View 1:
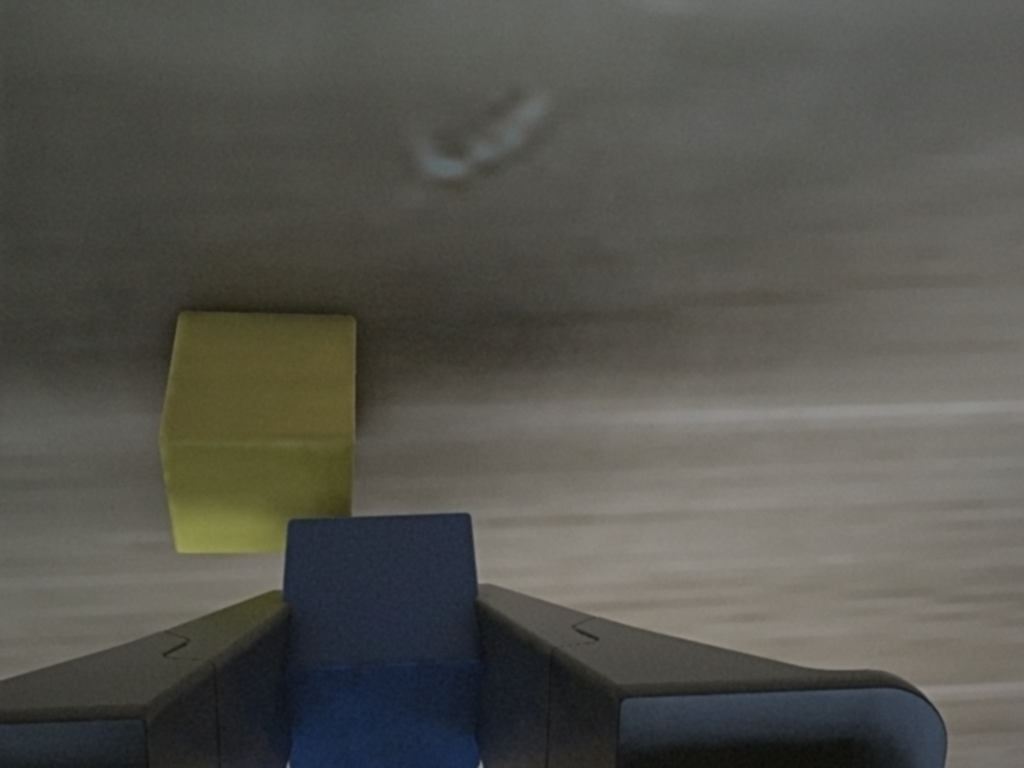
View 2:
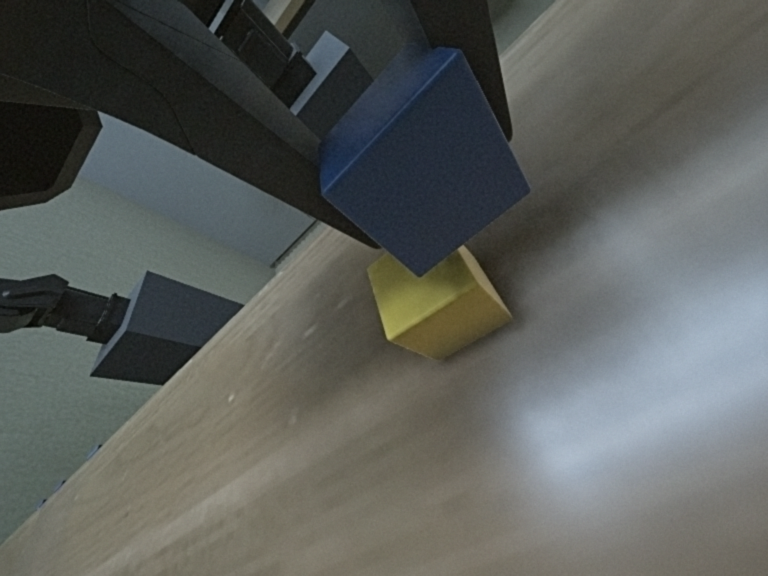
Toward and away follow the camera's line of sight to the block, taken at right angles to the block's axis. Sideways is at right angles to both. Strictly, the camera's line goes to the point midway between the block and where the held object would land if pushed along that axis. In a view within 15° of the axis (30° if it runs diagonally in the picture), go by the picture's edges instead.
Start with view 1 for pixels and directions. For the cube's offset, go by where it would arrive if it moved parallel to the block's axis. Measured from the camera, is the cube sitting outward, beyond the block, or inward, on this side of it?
Outward

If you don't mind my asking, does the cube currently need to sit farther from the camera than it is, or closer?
closer

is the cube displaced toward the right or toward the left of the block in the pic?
toward the right

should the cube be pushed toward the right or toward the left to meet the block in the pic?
toward the left

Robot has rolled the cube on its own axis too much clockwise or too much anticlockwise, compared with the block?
anticlockwise

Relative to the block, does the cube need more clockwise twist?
Yes.

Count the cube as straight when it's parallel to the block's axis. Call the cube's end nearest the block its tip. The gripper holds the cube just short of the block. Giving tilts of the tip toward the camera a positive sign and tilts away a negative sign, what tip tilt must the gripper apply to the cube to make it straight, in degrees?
+8°

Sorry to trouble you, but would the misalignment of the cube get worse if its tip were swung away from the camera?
Yes

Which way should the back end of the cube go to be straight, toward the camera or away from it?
Away from the camera, by 8°.
